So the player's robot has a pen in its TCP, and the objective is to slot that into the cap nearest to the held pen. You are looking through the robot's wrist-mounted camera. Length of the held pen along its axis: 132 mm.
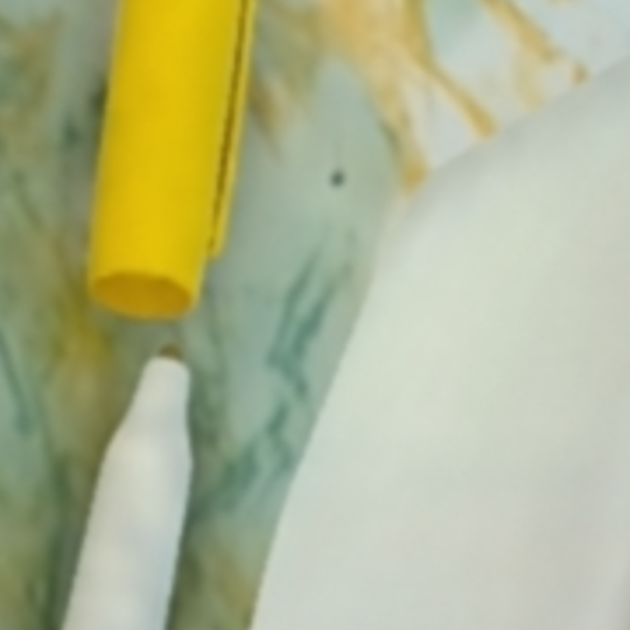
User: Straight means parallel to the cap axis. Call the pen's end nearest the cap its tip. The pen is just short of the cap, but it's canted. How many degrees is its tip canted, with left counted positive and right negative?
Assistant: -4°
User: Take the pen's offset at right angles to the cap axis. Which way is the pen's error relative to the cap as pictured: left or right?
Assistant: Right
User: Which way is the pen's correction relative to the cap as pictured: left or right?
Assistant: Left
